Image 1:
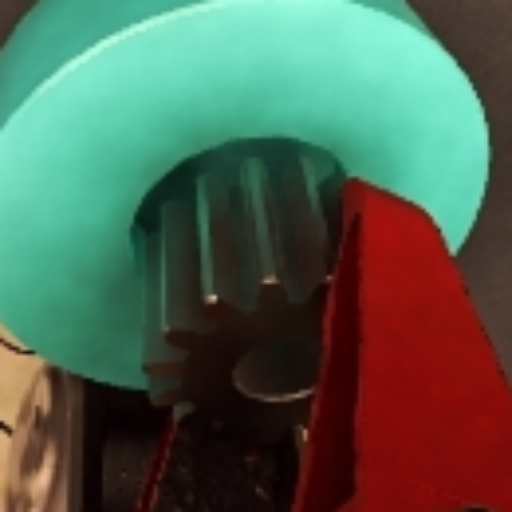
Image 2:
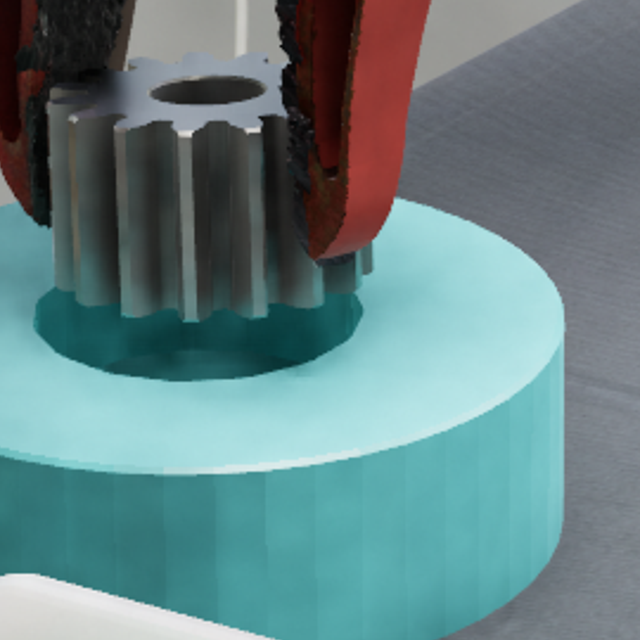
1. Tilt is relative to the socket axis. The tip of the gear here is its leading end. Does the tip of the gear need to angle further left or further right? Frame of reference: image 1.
Further left
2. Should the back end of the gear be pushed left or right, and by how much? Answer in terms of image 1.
Right, 7°
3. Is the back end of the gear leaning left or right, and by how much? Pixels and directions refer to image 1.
Left, 7°
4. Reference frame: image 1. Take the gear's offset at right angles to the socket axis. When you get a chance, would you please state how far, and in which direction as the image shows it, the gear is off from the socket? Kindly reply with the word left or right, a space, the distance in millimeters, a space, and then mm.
right 2 mm
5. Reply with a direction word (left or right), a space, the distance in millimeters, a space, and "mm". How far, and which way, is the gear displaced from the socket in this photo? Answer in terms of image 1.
right 2 mm
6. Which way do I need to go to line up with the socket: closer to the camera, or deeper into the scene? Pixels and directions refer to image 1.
Deeper into the scene.
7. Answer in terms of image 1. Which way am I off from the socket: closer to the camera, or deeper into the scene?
Closer to the camera.
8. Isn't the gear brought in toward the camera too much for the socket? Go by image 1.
Yes
